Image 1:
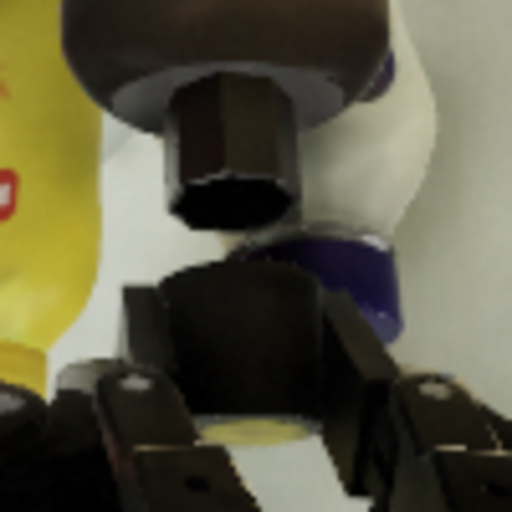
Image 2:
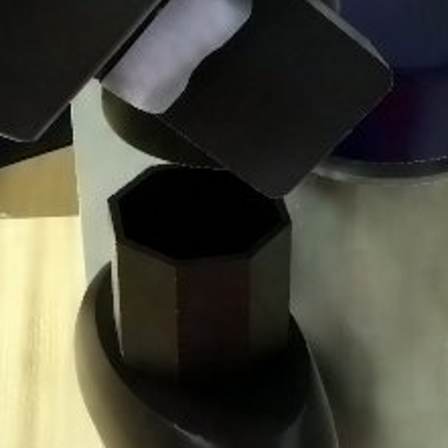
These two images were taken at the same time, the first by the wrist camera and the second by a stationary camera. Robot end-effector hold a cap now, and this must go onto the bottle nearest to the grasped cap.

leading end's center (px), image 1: (235, 292)
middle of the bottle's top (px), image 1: (233, 205)
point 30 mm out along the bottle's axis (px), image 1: (241, 354)
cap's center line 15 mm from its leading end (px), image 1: (239, 369)
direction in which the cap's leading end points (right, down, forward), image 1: [0.00, -0.90, 0.44]
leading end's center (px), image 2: (221, 103)
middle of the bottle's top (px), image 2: (197, 210)
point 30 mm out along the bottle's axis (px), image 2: (194, 19)
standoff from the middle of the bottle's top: 16.6 mm
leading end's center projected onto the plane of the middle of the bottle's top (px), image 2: (221, 204)
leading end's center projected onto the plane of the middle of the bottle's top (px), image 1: (231, 213)
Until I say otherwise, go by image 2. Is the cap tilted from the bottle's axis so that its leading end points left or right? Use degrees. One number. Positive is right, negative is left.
-0.8
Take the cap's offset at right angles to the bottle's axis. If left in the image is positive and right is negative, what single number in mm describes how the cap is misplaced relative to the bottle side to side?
-3.4 mm
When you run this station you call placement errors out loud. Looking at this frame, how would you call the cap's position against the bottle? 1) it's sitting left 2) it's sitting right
2
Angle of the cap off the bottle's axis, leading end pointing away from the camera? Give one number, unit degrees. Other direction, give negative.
-0.4
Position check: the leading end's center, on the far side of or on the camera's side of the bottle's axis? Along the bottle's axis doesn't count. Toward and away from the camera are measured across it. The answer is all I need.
far side
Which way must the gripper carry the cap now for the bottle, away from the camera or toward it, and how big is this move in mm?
Toward the camera, 1.3 mm.
